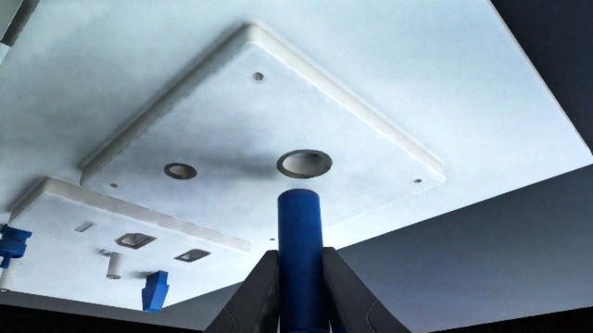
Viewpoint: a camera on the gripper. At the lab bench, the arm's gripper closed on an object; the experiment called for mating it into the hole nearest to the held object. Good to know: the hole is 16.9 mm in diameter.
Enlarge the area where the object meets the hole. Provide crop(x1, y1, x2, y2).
crop(150, 83, 400, 333)
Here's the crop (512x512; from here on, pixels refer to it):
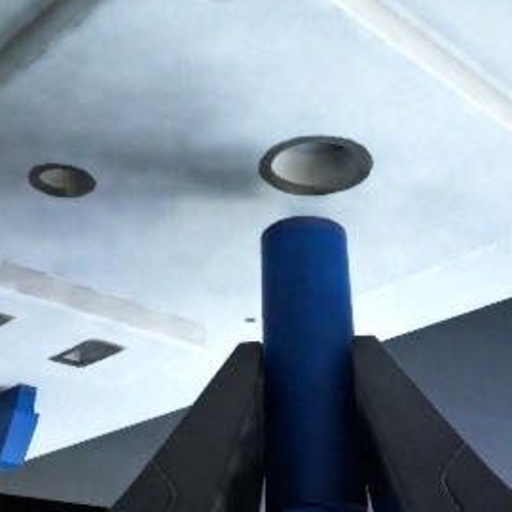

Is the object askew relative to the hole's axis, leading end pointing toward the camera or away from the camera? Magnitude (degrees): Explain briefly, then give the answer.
Leading end at [303, 235]
30 mm back along its center line: [311, 393]
If it were straight, that would be at [308, 394]
The difference has a component of 1.0 px toward the camera
At about 1.76 px/mm, that's 1.0 / 1.76 = 0.6 mm
Its back end leans asin(0.6 / 30) = 1° that way, so its leading end points away from the camera
=> Away, 1 degree

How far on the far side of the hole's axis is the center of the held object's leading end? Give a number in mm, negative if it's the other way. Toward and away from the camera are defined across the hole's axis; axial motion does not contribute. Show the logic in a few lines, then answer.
Leading end at [303, 235], hole at [315, 166]
Gap along the axis ≈ 13.0 mm
Pushed straight in, it lands at [301, 175]
Its miss has a component of 8.3 px away from the camera
Scale that way ≈ 2.69 px/mm
Offset = 8.3 / 2.69 = 3.1 mm
=> 3.1

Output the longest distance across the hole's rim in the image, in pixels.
89 px

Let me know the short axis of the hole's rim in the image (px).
47 px

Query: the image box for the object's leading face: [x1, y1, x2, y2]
[260, 214, 346, 254]

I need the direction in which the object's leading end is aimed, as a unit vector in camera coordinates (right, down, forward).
[-0.04, -0.84, 0.53]

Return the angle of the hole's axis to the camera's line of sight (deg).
59 degrees

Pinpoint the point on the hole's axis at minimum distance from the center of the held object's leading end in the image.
[318, 227]
